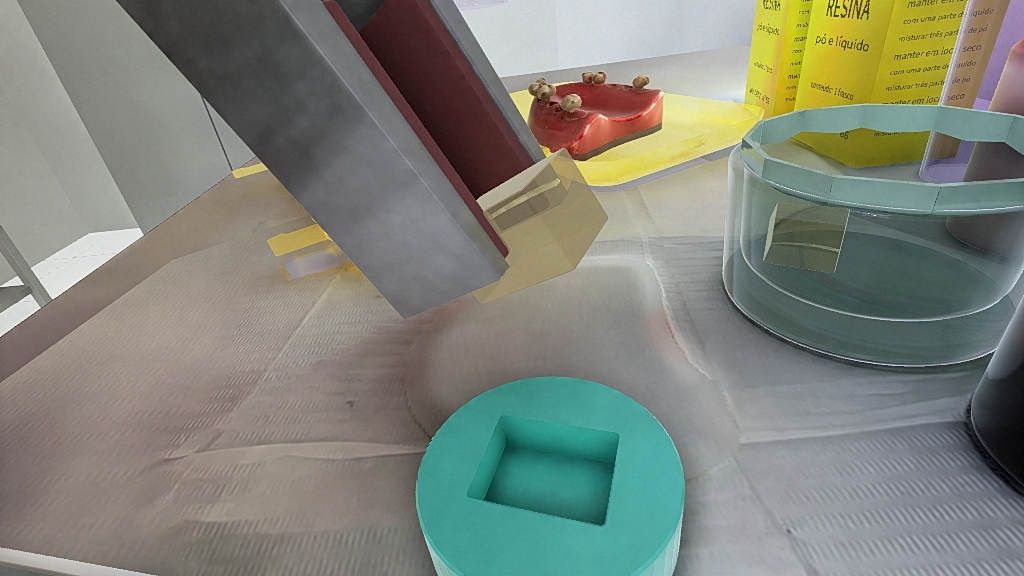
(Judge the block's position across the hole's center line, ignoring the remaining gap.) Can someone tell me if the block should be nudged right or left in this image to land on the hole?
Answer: It should be nudged left.
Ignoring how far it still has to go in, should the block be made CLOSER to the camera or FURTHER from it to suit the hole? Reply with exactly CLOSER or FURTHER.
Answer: CLOSER
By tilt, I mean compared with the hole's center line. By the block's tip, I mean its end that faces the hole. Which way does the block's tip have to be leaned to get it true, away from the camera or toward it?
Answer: Away
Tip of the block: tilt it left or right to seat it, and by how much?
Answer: Left by 28°
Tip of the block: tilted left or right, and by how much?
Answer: Right by 28°
